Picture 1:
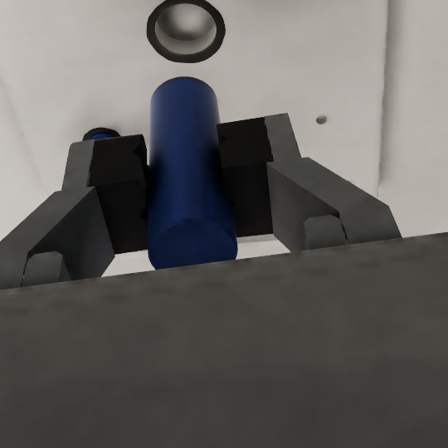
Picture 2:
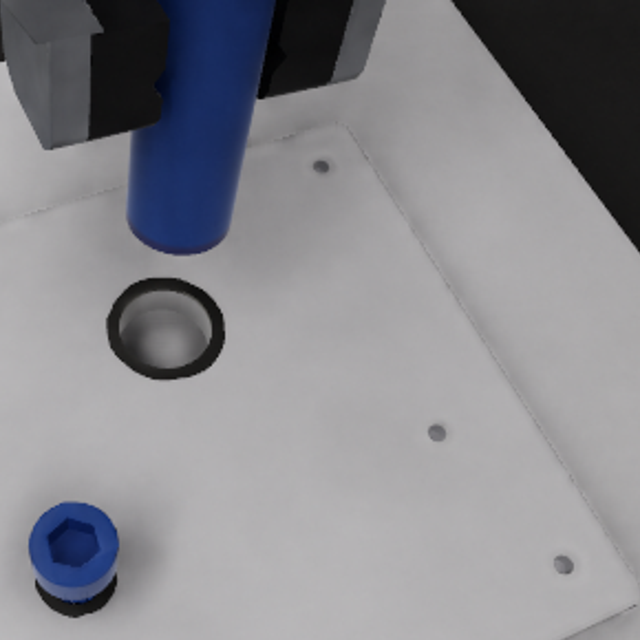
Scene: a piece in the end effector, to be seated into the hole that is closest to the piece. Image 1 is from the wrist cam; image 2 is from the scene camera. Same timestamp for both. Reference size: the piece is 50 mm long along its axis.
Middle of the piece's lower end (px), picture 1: (183, 104)
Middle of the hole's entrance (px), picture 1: (185, 30)
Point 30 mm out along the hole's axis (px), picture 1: (183, 97)
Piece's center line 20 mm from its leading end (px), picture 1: (186, 154)
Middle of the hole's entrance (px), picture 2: (165, 327)
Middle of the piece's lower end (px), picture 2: (178, 217)
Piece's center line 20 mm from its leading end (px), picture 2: (191, 114)
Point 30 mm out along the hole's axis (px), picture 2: (176, 230)
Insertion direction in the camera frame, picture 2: [-0.07, 0.44, 0.90]
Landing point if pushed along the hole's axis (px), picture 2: (165, 326)
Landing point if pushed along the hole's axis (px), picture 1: (185, 30)

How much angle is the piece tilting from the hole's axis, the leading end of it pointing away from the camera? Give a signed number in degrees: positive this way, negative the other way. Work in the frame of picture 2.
-6.4

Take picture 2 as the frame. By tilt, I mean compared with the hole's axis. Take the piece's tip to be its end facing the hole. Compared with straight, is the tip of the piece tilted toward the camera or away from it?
The tip is tilted 6.4° toward the camera.

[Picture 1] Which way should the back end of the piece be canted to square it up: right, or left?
It should be canted left.

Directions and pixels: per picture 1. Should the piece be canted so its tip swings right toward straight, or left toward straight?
Right
